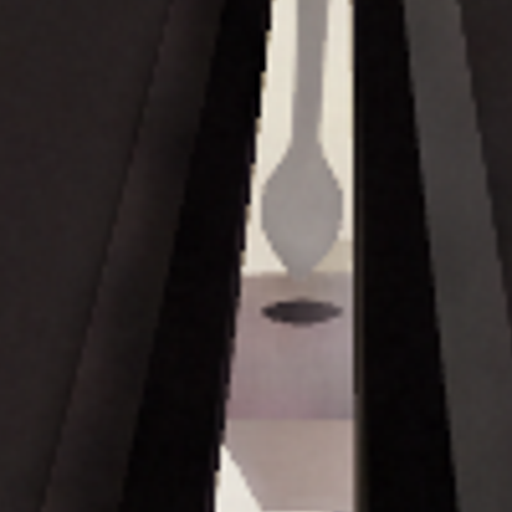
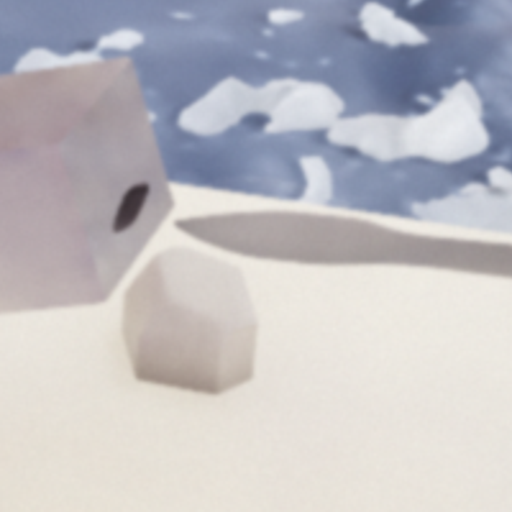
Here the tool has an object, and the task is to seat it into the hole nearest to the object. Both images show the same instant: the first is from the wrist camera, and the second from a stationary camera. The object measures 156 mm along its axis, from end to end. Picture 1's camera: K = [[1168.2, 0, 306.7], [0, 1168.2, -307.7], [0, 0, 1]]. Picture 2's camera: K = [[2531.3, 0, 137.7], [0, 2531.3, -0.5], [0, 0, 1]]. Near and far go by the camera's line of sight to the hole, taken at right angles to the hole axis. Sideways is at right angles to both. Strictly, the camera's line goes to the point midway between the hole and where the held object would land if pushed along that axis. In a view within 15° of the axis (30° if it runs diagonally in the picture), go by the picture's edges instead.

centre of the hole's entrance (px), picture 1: [301, 312]
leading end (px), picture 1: [298, 279]
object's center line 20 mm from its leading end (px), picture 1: [305, 145]
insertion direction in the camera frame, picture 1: [0.14, 0.75, 0.64]
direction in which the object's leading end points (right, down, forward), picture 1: [-0.03, 0.85, 0.53]
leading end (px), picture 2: [174, 222]
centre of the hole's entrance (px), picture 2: [130, 206]
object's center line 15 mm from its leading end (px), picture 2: [353, 244]
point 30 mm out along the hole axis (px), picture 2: [507, 160]
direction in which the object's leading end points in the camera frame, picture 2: [-0.87, -0.06, 0.49]
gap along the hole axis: 3.2 mm
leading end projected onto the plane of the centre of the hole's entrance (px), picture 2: [136, 227]
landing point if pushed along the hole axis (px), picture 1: [303, 293]
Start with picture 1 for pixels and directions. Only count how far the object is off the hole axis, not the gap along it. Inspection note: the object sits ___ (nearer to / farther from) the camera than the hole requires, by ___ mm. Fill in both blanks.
Farther from, 1.6 mm
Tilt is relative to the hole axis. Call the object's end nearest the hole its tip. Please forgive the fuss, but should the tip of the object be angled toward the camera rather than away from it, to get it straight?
No
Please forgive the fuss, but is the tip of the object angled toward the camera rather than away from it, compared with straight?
Yes
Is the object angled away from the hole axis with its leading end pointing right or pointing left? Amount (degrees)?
12° left
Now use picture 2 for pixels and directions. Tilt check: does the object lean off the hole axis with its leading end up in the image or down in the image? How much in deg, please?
12° up
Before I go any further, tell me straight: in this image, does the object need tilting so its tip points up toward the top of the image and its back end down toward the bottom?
No
